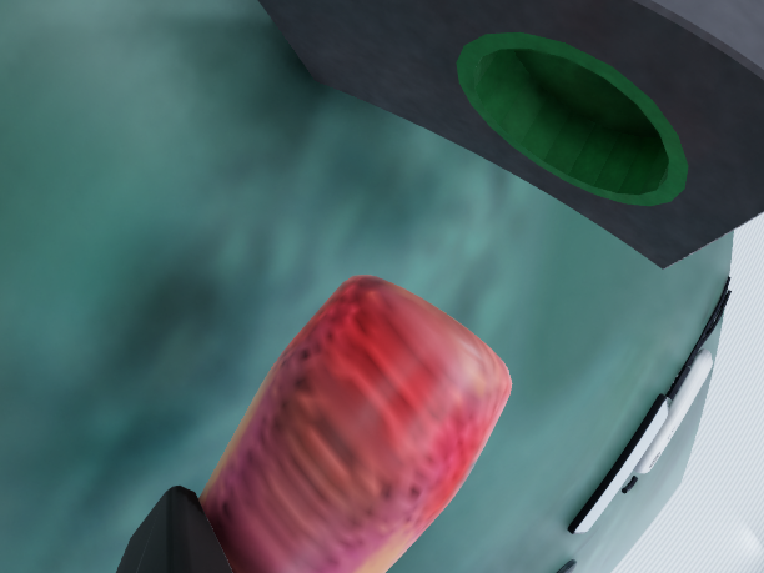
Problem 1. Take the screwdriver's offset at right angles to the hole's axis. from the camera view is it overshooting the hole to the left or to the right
to the left
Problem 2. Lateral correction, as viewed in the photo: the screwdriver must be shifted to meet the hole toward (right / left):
Right
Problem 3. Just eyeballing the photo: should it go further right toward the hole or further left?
It should go further right.
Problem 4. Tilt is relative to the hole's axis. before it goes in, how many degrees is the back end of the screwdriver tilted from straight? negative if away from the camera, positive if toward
+7.4°
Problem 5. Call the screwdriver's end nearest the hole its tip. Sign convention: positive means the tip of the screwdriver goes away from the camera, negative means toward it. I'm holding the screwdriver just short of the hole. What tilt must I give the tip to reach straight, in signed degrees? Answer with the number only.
-7.4
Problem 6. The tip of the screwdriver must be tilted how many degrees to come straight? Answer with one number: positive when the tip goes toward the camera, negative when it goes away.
+7.4°
